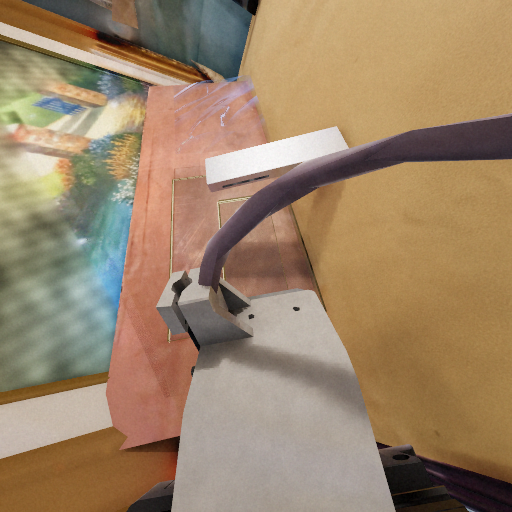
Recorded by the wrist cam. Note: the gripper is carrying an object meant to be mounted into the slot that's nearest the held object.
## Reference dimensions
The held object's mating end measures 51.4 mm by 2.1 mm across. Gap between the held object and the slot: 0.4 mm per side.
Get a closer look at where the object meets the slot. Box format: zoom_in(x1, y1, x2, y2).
zoom_in(130, 90, 340, 300)
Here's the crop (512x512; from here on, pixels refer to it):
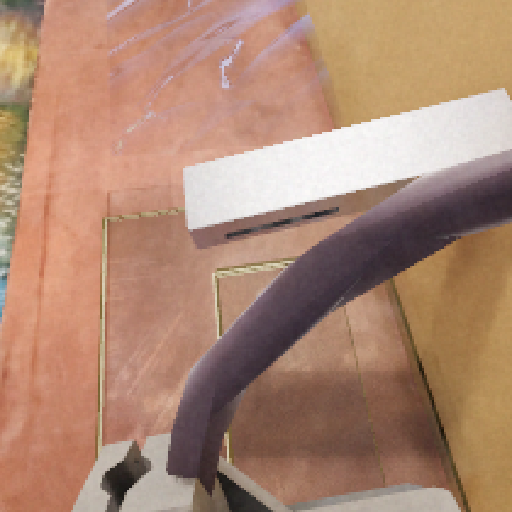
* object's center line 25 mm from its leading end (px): (280, 310)
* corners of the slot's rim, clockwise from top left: (224, 234), (338, 206), (338, 212), (226, 238)
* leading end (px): (273, 260)
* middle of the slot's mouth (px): (281, 223)
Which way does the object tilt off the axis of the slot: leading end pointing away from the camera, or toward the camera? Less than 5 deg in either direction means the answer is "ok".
ok
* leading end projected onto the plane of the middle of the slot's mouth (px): (266, 221)
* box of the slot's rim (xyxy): [224, 206, 338, 238]
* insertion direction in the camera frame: [-0.16, -0.90, 0.40]
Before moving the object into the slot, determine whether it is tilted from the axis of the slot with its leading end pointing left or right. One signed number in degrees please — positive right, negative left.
+1
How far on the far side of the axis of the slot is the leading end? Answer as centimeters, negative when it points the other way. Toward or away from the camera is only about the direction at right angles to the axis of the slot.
-0.2
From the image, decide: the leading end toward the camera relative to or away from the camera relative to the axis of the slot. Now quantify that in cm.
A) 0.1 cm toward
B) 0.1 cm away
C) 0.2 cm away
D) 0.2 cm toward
D
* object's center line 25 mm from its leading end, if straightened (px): (281, 308)
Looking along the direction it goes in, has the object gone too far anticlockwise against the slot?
No
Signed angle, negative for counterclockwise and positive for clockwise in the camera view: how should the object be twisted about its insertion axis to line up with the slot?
-4°
